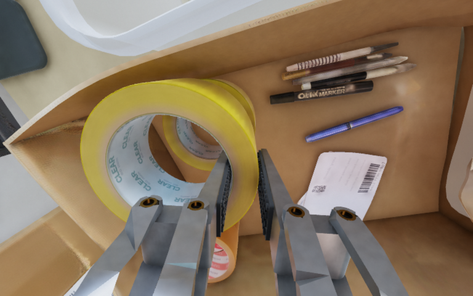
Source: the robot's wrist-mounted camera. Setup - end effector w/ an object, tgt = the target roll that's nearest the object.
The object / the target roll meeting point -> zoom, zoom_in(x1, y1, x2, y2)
zoom_in(70, 20, 280, 230)
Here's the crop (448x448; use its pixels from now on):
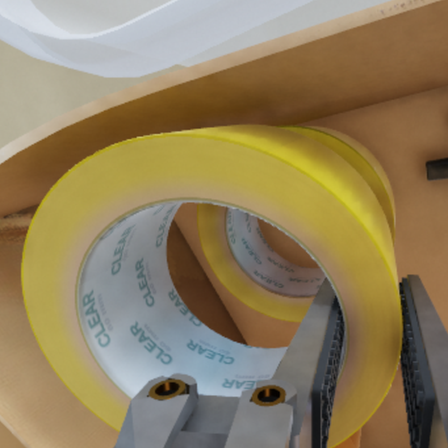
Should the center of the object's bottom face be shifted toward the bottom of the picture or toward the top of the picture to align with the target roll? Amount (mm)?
Down, 1.2 mm
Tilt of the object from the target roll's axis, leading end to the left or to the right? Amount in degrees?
Left, 2.6°
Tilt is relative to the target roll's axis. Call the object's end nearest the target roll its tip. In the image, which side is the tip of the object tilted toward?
Left
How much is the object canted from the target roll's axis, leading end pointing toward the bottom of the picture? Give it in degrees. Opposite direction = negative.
-2.8
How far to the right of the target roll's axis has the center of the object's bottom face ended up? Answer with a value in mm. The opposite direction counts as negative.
0.6
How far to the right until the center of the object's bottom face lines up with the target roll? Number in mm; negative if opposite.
-0.6
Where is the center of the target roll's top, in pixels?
(294, 233)
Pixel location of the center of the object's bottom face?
(263, 263)
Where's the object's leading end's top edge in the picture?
(249, 124)
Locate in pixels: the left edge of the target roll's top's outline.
(197, 230)
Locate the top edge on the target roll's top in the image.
(287, 124)
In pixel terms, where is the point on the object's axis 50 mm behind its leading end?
(224, 317)
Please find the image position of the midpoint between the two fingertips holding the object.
(372, 301)
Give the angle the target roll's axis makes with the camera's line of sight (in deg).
20.3°
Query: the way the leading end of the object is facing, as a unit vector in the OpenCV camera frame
[0.05, -0.39, 0.92]
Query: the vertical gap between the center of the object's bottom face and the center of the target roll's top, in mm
60.1 mm
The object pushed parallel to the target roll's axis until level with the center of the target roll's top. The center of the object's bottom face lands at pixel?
(294, 231)
